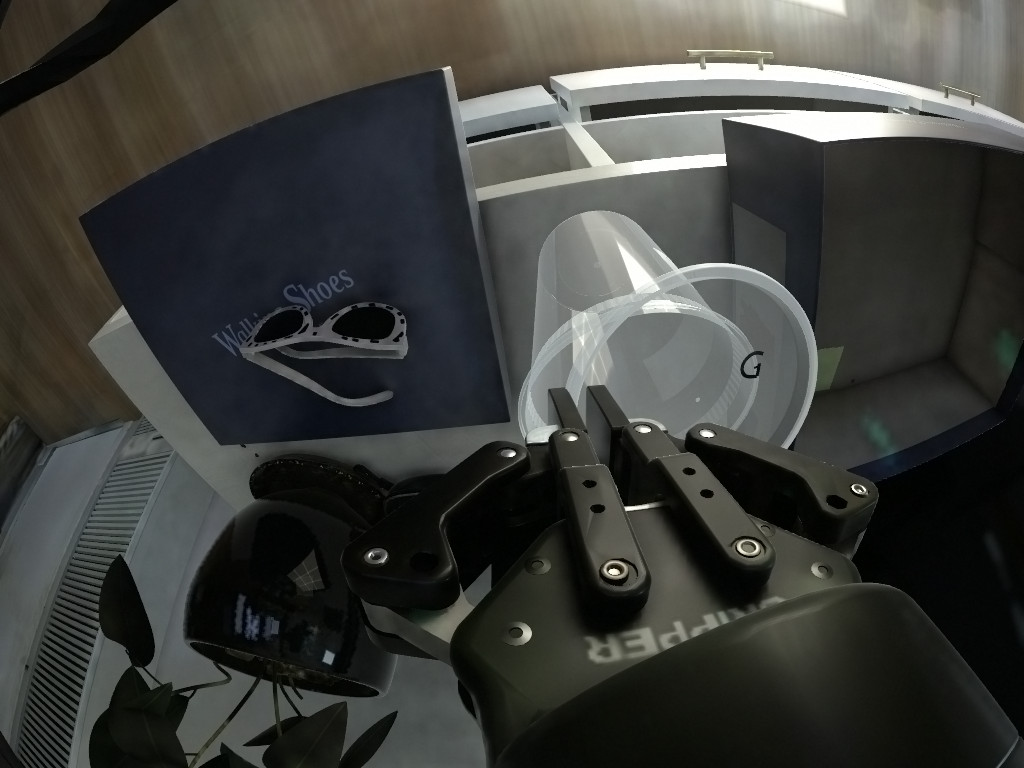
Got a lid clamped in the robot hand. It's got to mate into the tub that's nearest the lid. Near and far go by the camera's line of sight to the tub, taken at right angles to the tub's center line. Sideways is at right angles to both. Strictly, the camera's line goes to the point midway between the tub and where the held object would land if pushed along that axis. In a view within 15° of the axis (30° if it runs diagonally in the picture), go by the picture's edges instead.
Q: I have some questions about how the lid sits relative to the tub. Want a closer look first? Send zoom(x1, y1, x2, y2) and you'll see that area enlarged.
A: zoom(450, 100, 920, 570)
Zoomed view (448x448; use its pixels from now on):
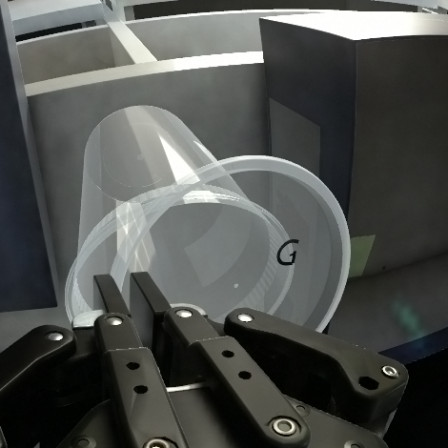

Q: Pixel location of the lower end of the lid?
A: [235, 285]

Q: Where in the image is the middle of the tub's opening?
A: [184, 295]

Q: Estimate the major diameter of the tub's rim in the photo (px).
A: 222 px

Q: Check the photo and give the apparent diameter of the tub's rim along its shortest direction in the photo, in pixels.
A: 149 px

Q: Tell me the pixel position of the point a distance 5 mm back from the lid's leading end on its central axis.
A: [240, 290]

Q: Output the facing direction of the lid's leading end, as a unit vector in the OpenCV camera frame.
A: [-0.05, -0.46, 0.89]

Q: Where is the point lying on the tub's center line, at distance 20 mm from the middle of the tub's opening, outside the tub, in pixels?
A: [193, 327]

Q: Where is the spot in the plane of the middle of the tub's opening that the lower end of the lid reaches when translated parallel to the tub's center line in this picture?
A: [224, 259]

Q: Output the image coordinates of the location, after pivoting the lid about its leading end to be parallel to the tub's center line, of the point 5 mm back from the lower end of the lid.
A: [239, 293]

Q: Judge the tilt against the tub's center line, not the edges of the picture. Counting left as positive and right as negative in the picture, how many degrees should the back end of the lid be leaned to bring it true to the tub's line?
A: 9°

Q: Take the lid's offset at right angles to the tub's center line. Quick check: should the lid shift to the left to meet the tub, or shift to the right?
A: It should shift to the left.

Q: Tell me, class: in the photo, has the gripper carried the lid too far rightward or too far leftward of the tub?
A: It has carried it too far rightward.

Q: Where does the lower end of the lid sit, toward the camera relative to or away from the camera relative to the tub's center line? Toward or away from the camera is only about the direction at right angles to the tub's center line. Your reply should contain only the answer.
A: Toward

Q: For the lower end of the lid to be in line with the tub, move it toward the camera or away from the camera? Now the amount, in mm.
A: Away, 14 mm

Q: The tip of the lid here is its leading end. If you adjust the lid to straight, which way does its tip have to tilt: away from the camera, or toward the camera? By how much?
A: Toward the camera, 13 degrees

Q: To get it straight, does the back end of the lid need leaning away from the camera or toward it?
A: Away from the camera
